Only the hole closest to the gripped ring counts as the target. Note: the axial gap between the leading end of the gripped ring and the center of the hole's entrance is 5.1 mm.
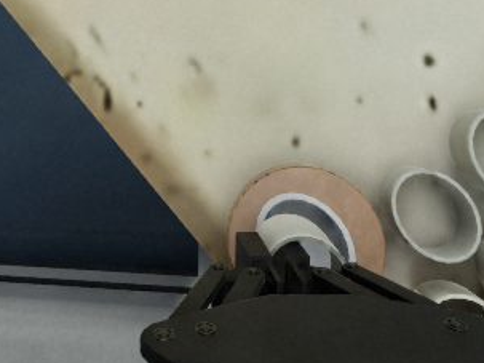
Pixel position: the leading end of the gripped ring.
(293, 255)
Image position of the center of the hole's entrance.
(305, 244)
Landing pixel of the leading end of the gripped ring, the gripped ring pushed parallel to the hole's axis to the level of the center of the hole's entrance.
(291, 252)
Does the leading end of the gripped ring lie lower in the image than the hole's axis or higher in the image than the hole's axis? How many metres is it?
0.0028 m lower
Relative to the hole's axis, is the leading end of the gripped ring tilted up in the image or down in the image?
Up
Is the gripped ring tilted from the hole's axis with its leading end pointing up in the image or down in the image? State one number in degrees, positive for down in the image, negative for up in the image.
-14.8
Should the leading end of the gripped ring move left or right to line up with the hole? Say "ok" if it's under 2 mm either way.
Right
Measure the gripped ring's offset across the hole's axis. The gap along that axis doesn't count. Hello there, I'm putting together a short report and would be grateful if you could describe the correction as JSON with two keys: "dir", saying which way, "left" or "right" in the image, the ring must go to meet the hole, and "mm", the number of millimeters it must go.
{"dir": "right", "mm": 4.9}
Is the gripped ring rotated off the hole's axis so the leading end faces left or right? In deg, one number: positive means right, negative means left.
-9.3
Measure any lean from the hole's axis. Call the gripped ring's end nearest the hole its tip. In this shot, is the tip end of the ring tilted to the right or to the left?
It's tilted to the left.
